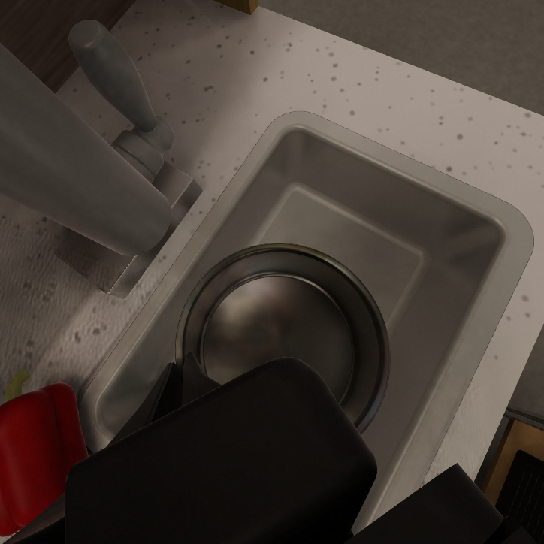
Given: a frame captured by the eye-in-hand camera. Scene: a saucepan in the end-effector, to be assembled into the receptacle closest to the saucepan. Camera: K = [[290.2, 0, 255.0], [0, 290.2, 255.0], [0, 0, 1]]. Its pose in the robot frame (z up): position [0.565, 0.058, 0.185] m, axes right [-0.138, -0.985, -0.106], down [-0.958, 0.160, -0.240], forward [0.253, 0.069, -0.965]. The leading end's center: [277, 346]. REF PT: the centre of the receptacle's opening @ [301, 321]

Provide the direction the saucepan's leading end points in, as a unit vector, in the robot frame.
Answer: [-0.16, 0.13, -0.98]

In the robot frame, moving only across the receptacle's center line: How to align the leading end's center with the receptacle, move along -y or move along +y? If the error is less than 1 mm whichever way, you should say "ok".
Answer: -y

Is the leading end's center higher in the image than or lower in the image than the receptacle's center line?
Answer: Lower

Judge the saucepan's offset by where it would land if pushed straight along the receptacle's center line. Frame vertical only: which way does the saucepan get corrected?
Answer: Toward the top

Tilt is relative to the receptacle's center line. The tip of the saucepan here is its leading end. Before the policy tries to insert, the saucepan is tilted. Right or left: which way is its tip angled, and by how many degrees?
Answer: Left, 6 degrees

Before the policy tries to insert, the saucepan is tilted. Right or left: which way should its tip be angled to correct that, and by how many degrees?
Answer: Right, 6 degrees

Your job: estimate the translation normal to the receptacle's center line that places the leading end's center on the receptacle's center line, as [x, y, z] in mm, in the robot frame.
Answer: [11.4, -15.7, 0.0]

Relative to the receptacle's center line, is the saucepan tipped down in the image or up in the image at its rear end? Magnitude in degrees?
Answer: Up, 10°

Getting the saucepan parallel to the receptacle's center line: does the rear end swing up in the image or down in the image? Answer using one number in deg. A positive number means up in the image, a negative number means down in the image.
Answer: -10
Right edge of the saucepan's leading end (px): [356, 347]
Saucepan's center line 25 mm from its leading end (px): [281, 339]
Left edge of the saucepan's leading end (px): [199, 344]
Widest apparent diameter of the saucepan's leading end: 165 px
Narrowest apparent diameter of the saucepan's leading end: 156 px
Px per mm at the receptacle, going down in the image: 1.7
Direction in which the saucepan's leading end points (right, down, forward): [0.00, 0.41, 0.91]

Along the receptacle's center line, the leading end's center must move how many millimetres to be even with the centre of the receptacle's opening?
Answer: Hard to tell when looking along the axis: about 0 to 19 mm. A look from the side would settle it.
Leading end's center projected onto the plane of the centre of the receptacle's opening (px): [278, 344]
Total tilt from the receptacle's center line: 12°
